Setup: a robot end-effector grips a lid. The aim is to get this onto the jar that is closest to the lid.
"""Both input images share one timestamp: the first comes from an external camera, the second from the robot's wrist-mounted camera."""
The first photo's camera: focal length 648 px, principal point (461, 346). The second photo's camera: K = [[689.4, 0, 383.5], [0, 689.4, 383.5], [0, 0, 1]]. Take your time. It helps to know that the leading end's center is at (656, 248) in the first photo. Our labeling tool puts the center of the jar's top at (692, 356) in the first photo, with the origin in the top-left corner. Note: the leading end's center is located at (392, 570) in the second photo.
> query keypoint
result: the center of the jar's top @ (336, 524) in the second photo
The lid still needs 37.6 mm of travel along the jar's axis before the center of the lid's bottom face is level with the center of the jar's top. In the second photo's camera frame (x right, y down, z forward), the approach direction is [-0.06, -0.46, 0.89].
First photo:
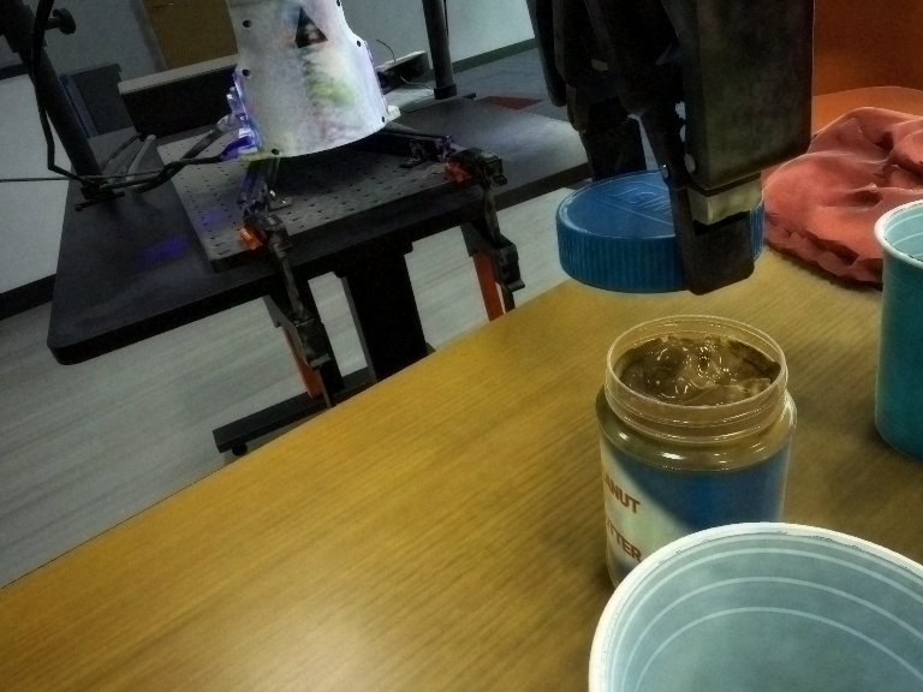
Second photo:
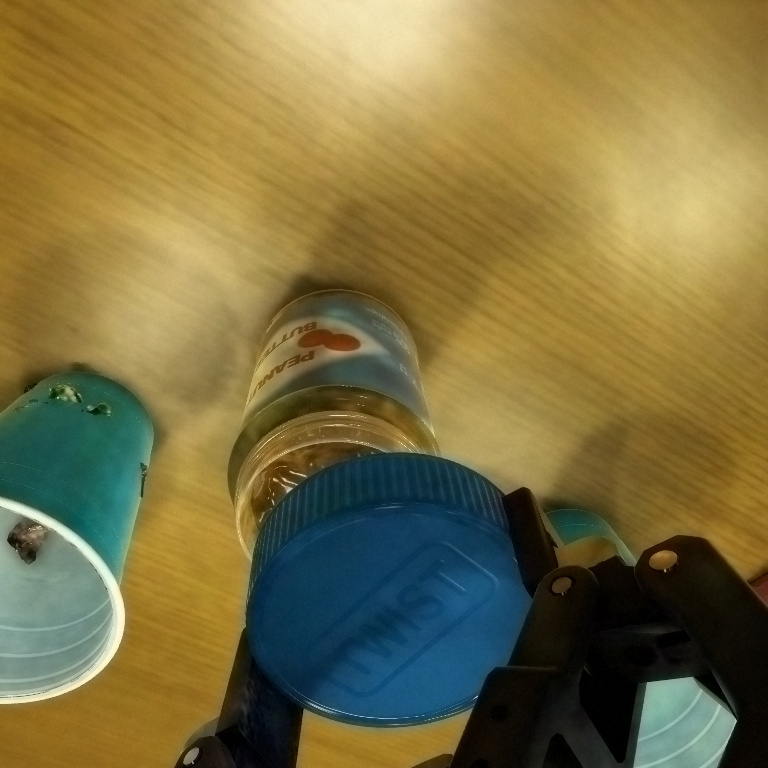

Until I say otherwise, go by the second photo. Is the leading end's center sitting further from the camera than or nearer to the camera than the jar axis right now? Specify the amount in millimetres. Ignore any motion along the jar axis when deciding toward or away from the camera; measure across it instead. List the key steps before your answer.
The second photo: leading end at (392, 570), jar at (336, 524)
The first photo: leading end at (656, 248), jar at (692, 356)
Let g be the gap along the axis, d the offset away from the second photo's camera, and s the offset to the right in the second photo
s ≈ 15.3 mm
In the second photo it looks 11.8 mm out along the axis: 0.62 g + 0.78 d - 0.04 s = 11.8
In the first photo it looks 40.1 mm out along the axis: 0.83 g - 0.02 d + 0.55 s = 40.1
Solving: g = 37.8 mm, d = -14.2 mm
Answer: 14.2 mm nearer
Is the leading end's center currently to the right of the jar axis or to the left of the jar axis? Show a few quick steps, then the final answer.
Leading end at (392, 570), jar at (336, 524)
Gap along the axis ≈ 37.6 mm
Pushed straight on, it lands at (384, 485)
Its miss has a component of 48.9 px to the right
Scale that way ≈ 3.2 px/mm
Offset = 48.9 / 3.2 = 15.3 mm
Answer: Right
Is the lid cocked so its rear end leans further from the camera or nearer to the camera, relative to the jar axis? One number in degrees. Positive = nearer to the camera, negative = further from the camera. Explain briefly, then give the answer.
If it were straight, the lid would be seen about 42° from end-on
It's seen about 41° from end-on
Its rear end leans 42 - 41 = 1° nearer to the camera, so its leading end points further from the camera
Answer: +1
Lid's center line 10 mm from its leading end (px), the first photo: (655, 223)
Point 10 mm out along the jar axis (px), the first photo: (692, 334)
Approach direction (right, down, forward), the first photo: [0.17, 0.84, 0.52]
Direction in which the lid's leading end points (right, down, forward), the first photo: [0.18, 0.84, 0.51]
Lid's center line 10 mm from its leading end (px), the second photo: (395, 597)
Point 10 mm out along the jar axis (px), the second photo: (336, 545)
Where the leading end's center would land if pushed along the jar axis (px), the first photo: (657, 334)
